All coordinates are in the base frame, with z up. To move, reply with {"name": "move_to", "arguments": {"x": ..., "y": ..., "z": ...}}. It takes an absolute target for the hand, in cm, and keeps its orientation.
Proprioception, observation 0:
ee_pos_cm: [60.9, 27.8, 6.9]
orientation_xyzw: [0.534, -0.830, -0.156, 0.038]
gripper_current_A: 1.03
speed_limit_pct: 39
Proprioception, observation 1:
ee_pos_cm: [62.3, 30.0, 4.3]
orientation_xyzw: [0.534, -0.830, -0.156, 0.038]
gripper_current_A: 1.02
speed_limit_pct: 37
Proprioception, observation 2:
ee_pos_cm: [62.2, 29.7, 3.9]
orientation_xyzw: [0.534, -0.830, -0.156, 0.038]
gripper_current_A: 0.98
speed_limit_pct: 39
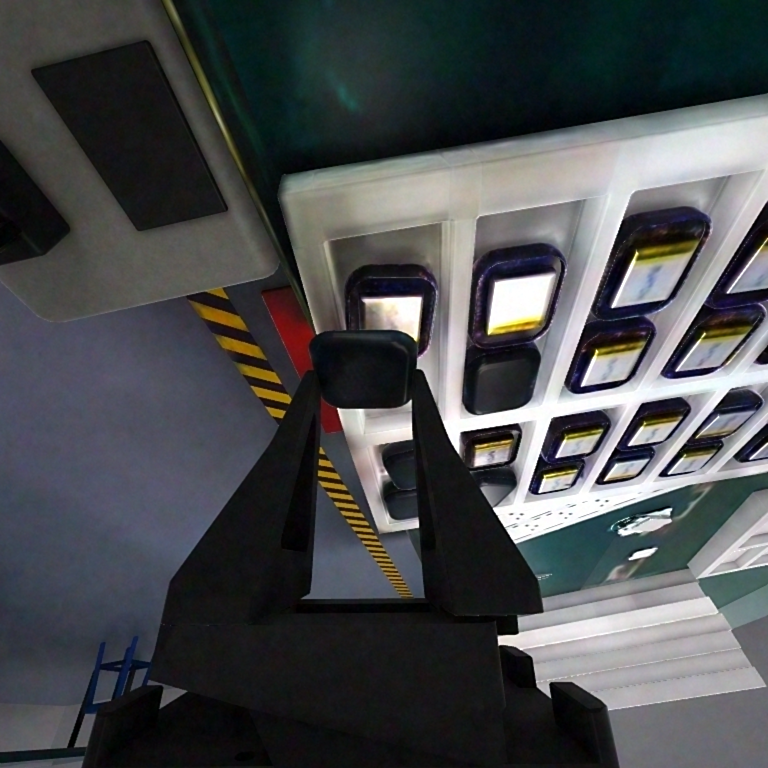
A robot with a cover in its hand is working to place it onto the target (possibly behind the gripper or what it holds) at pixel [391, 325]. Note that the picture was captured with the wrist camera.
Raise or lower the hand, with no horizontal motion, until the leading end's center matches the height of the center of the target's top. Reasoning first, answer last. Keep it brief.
Now at [62.2, 29.7, 3.9]
Move by [0.0, 0.0, -2.6]
x: 62.2 + 0.0 = 62.2
y: 29.7 + 0.0 = 29.7
z: 3.9 - 2.6 = 1.3
So: {"name": "move_to", "arguments": {"x": 62.2, "y": 29.7, "z": 1.3}}
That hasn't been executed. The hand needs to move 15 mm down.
{"name": "move_to", "arguments": {"x": 62.2, "y": 29.7, "z": 2.4}}
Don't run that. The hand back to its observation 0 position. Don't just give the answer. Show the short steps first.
Now at [62.2, 29.7, 3.9]
Move by [-1.3, -1.9, 3.0]
x: 62.2 - 1.3 = 60.9
y: 29.7 - 1.9 = 27.8
z: 3.9 + 3.0 = 6.9
So: {"name": "move_to", "arguments": {"x": 60.9, "y": 27.8, "z": 6.9}}
